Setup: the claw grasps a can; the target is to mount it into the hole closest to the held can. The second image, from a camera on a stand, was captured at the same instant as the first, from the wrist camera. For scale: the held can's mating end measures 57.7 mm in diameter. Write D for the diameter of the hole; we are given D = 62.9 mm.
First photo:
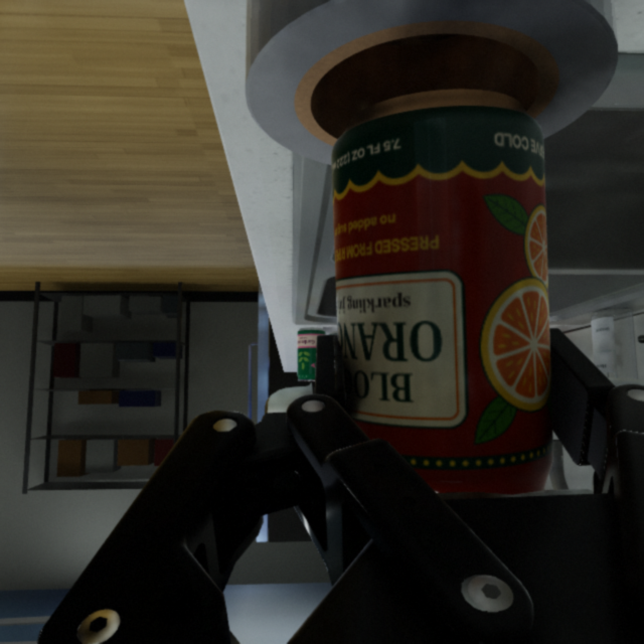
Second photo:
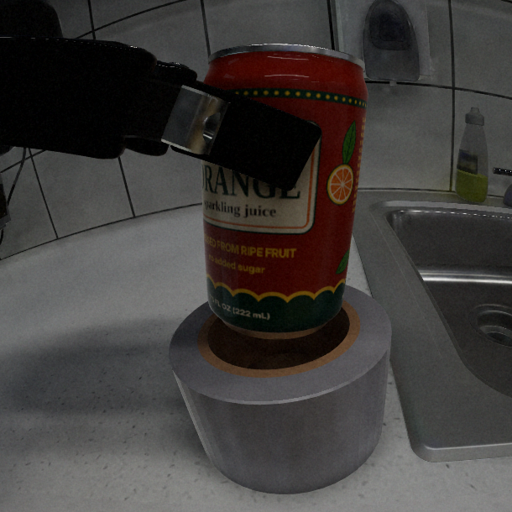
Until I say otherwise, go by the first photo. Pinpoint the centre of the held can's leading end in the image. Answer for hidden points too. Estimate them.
(432, 121)
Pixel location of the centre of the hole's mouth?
(421, 104)
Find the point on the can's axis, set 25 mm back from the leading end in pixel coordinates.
(435, 210)
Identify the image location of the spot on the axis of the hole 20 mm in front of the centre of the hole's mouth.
(423, 172)
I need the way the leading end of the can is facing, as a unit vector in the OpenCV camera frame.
[-0.04, -1.00, -0.01]
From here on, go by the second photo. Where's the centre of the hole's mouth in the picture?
(277, 324)
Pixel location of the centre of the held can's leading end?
(274, 311)
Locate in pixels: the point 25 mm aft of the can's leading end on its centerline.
(276, 257)
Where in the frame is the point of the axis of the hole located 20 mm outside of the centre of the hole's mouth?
(271, 284)
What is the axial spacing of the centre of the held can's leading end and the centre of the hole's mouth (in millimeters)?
5
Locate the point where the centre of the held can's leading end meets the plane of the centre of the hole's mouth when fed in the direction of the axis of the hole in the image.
(276, 321)
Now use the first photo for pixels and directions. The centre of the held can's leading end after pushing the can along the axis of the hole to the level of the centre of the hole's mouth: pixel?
(432, 103)
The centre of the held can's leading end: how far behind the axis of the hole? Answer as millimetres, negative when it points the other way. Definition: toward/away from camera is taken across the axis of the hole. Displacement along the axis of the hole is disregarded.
0
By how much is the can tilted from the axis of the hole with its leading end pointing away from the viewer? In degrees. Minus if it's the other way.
-8.5
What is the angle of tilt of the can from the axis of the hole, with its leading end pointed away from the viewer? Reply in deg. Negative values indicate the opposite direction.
-8.5
